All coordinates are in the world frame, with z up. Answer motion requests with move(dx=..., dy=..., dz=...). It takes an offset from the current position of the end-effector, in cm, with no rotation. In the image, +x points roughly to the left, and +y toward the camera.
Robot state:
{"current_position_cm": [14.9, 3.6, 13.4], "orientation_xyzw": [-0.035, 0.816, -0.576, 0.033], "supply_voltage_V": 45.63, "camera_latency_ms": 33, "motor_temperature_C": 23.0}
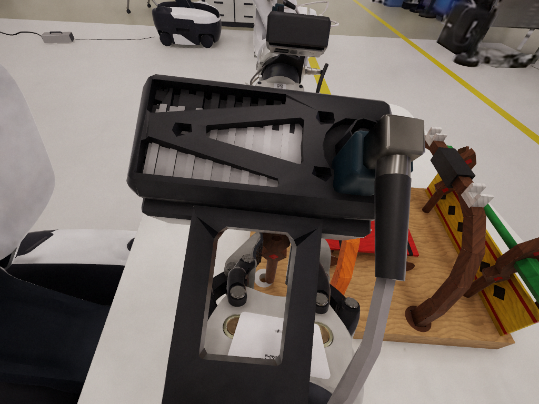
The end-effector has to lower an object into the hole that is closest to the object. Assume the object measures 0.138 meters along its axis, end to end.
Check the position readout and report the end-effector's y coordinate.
3.6
